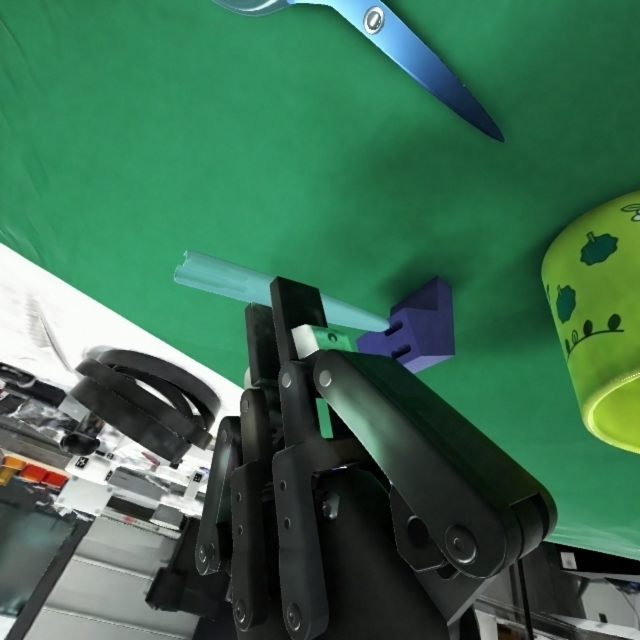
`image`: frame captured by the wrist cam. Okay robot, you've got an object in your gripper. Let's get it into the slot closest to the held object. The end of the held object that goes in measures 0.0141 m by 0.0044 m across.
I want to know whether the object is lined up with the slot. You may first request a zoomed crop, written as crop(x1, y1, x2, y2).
crop(310, 270, 420, 380)
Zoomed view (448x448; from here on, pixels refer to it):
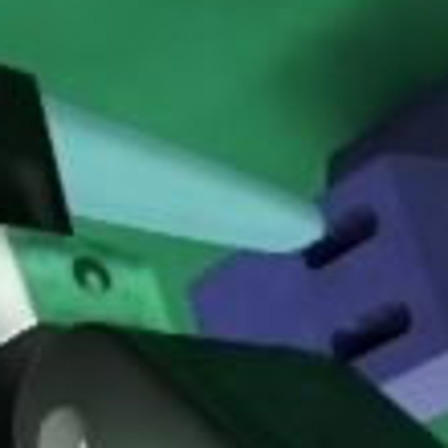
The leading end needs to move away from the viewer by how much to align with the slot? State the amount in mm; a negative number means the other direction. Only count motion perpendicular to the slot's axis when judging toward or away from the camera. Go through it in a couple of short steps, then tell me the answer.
Leading end at (315, 234), slot at (338, 237)
Gap along the axis ≈ 4.0 mm
Pushed straight in, it lands at (335, 235)
Its miss has a component of 3.8 px away from the viewer
Scale that way ≈ 5.31 px/mm
Offset = 3.8 / 5.31 = 0.7 mm
Answer: -0.7
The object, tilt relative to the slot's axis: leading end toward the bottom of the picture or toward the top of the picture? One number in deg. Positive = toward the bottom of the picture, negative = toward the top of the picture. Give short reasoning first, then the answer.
Leading end at (315, 234)
30 mm back along its center line: (157, 187)
If it were straight, that would be at (146, 225)
The difference has a component of 38.7 px toward the top of the picture
At about 7.92 px/mm, that's 38.7 / 7.92 = 4.9 mm
Its tail end leans asin(4.9 / 30) = 9° that way, so its leading end points toward the bottom of the picture
Answer: +9
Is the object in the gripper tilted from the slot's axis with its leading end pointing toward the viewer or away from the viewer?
away
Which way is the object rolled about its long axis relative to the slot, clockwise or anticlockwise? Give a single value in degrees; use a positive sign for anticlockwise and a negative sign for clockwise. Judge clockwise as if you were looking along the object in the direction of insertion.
+3
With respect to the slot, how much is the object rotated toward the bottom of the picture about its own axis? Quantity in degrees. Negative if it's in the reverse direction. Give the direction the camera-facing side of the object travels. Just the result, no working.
-3
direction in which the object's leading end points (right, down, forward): [0.78, 0.21, 0.59]
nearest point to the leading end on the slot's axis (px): (318, 236)
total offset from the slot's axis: 0.8 mm
